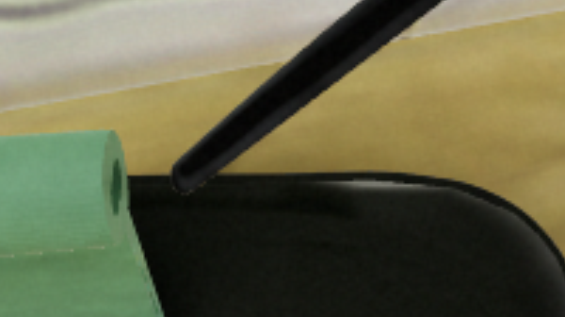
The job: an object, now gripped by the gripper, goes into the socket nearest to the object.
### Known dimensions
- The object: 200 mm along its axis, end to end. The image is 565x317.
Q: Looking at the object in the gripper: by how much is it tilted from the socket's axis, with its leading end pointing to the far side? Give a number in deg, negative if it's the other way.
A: 23
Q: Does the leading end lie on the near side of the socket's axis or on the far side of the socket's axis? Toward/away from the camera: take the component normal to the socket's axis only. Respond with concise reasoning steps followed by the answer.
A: Leading end at (173, 184), socket at (116, 187)
Gap along the axis ≈ 7.0 mm
Pushed straight in, it lands at (106, 189)
Its miss has a component of 10.1 px to the near side
Scale that way ≈ 2.03 px/mm
Offset = 10.1 / 2.03 = 5.0 mm
Answer: near side
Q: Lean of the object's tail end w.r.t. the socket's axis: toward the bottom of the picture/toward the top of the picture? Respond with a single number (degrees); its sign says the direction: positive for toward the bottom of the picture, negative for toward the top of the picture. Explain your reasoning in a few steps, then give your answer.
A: Leading end at (173, 184)
20 mm back along its center line: (314, 72)
If it were straight, that would be at (353, 170)
The difference has a component of 95.1 px toward the top of the picture
At about 9.07 px/mm, that's 95.1 / 9.07 = 10.5 mm
Its tail end leans asin(10.5 / 20) = 32° that way, so its leading end points toward the bottom of the picture
Answer: -32
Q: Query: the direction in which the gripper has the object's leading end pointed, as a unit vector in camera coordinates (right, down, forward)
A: [-0.79, 0.60, 0.15]
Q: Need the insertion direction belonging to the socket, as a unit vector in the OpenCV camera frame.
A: [-0.98, 0.07, -0.18]
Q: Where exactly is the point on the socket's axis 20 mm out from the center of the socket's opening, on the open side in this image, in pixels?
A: (290, 173)
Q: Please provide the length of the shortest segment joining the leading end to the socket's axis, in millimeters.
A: 5.0
